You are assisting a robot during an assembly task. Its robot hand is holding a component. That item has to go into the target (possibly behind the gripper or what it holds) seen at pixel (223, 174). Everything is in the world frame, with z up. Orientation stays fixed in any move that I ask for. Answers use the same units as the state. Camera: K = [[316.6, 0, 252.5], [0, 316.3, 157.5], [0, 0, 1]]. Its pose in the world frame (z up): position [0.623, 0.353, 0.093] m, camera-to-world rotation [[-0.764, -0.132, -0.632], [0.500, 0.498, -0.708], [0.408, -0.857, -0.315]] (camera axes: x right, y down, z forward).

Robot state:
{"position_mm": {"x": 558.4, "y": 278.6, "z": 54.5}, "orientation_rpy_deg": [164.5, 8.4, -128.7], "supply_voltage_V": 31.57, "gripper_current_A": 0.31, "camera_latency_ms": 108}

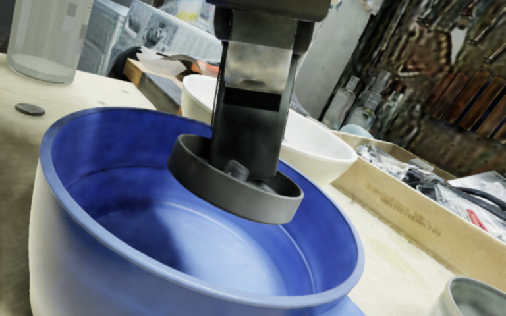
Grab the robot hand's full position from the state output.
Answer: {"x": 558.4, "y": 278.6, "z": 54.5}
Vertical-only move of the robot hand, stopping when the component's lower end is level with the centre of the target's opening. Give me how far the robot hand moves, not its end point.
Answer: {"x": 0.0, "y": 0.0, "z": -5.6}
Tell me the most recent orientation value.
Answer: [164.5, 8.4, -128.7]
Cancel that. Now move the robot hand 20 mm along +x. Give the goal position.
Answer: {"x": 578.4, "y": 278.6, "z": 54.5}
